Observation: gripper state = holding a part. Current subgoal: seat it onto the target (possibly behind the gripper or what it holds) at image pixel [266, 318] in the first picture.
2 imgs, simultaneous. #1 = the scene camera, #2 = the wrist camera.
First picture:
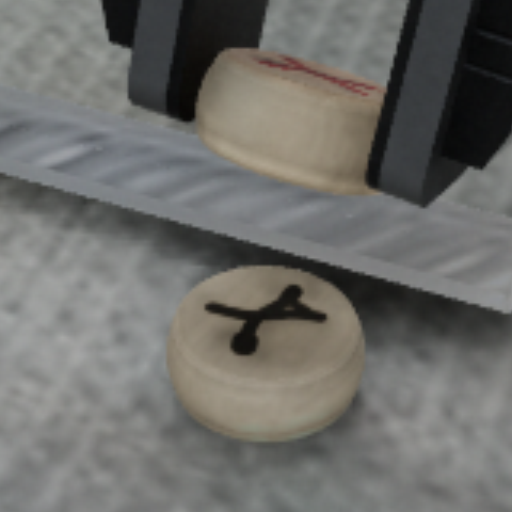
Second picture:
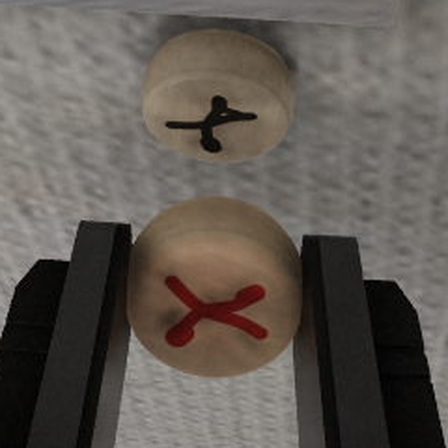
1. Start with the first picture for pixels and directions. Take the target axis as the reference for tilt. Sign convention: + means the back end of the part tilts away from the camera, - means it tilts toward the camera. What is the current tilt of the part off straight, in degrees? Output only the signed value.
+24
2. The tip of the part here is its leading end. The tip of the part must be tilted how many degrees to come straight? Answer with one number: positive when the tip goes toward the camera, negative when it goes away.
-24°
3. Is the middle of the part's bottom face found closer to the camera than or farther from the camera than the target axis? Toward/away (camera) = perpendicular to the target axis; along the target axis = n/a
Closer
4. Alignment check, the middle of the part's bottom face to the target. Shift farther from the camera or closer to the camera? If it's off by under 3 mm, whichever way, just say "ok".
ok
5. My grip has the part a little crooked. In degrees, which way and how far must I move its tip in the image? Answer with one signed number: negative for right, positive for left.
-14°
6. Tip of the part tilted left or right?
Left
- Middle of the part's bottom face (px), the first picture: [291, 166]
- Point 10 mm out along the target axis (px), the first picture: [268, 255]
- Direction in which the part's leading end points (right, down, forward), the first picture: [-0.27, 0.94, 0.22]
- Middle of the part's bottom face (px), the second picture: [214, 263]
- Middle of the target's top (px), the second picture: [213, 124]
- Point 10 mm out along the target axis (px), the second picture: [206, 176]
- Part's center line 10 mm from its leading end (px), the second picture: [213, 307]
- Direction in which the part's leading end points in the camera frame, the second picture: [0.07, -0.36, 0.93]
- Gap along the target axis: 24.3 mm
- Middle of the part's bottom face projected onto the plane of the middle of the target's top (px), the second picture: [230, 127]
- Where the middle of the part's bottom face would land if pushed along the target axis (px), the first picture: [285, 325]
